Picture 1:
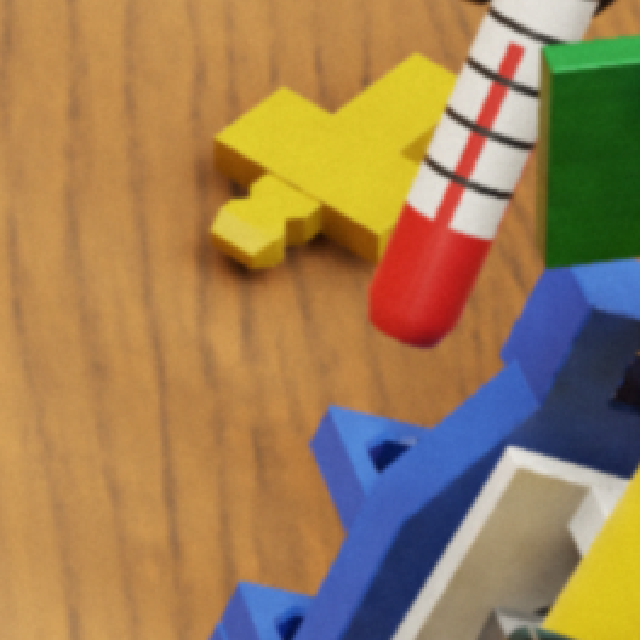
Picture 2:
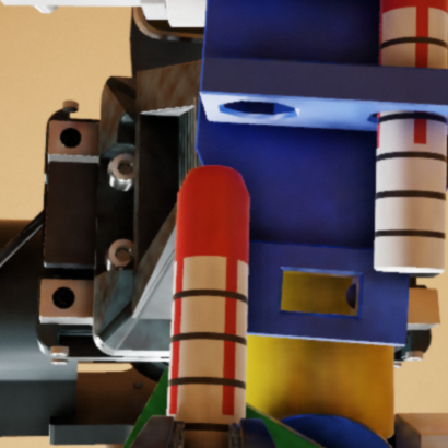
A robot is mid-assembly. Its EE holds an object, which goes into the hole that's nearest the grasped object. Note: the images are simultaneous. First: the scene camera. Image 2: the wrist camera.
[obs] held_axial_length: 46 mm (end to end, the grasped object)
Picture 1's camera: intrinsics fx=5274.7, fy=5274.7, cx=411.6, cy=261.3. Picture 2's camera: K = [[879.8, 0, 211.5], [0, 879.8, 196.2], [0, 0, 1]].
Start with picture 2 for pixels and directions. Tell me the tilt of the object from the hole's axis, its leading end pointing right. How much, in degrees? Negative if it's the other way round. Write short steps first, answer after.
Leading end at (214, 173)
30 mm back along its center line: (205, 417)
If it were straight, that would be at (200, 416)
The difference has a component of 6.7 px right
At about 8.45 px/mm, that's 6.7 / 8.45 = 0.8 mm
Its back end leans asin(0.8 / 30) = 2° that way, so its leading end points left
=> -2
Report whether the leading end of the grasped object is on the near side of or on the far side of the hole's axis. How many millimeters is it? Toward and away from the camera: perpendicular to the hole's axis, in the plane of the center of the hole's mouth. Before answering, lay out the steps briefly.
Picture 2: leading end at (214, 173), hole at (259, 109)
Picture 1: leading end at (400, 334), hole at (420, 469)
Let g be the gap along the axis, d the offset away from picture 2's camera, and s the offset to the right in picture 2
s ≈ -5.3 mm
In picture 2 it looks 8.3 mm out along the axis: 0.98 g + 0.21 d = 8.3
In picture 1 it looks 10.1 mm out along the axis: 0.89 g - 0.4 d + 0.21 s = 10.1
Solving: g = 9.8 mm, d = -6.2 mm
=> 6.2 mm to the near side
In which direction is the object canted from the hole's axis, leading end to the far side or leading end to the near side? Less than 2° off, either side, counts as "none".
Far side
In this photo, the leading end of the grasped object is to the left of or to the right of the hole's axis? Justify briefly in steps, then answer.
Leading end at (214, 173), hole at (259, 109)
Gap along the axis ≈ 9.8 mm
Pushed straight in, it lands at (218, 97)
Its miss has a component of 40.8 px left
Scale that way ≈ 7.65 px/mm
Offset = 40.8 / 7.65 = 5.3 mm
=> Left
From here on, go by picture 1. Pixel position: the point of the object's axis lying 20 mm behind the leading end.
(485, 139)
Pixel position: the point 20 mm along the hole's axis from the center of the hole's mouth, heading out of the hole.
(514, 298)
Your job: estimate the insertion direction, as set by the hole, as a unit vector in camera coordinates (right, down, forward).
[-0.43, 0.80, 0.42]
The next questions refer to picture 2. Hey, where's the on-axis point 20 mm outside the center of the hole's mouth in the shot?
(251, 259)
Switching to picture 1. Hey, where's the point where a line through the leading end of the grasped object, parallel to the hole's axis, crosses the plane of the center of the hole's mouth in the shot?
(355, 418)
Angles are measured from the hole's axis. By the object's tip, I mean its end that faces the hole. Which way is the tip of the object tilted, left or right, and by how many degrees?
Right, 5 degrees
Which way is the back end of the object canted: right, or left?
It's canted left.
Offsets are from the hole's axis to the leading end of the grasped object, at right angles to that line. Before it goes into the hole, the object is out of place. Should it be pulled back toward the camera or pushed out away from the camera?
Pulled back
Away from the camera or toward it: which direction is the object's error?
Away from the camera.
